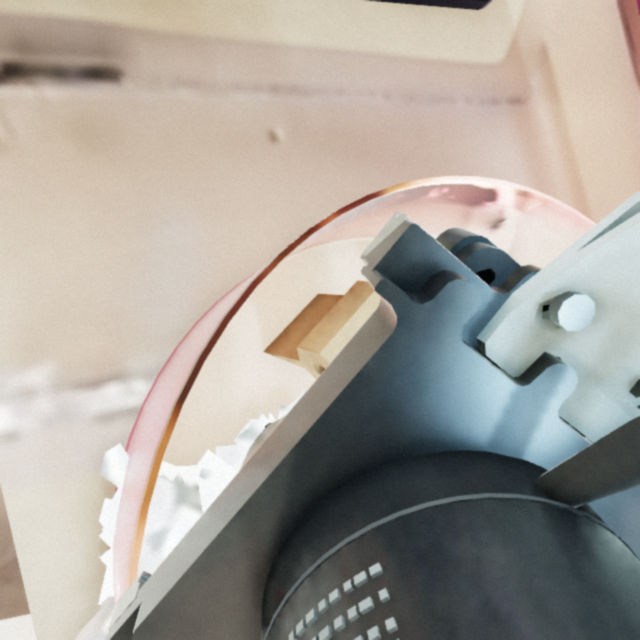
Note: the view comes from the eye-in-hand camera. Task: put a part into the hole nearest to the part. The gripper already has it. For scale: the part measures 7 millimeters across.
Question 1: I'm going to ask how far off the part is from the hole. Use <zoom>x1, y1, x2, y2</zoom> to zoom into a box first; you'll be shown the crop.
<zoom>260, 330, 360, 430</zoom>
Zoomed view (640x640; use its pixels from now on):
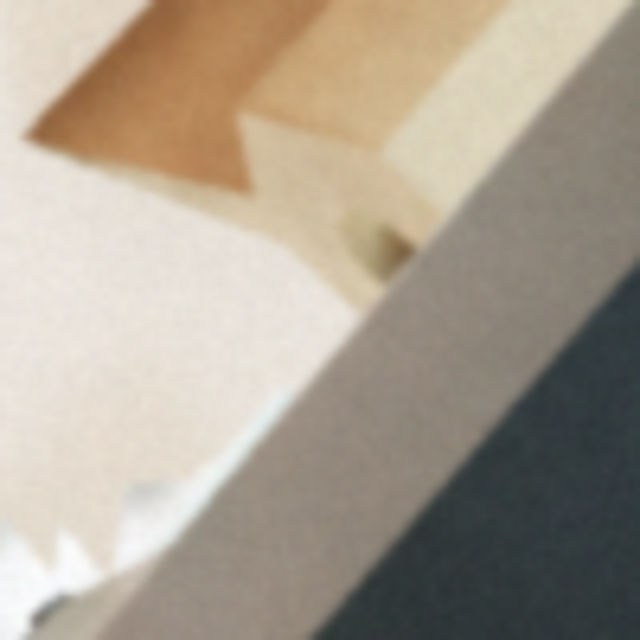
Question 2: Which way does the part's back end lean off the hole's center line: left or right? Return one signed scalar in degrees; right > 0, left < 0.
10
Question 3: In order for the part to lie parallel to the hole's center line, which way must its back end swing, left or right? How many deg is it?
10 degrees left
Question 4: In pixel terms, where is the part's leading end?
x=290, y=394
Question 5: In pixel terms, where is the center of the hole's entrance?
x=394, y=264
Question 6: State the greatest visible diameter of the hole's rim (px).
151
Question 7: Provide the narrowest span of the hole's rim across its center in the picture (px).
51
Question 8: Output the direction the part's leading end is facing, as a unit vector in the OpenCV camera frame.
[0.47, -0.77, 0.43]
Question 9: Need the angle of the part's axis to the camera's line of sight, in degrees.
73
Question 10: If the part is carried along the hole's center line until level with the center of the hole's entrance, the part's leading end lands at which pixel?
x=393, y=274
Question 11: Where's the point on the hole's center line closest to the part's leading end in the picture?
x=290, y=384
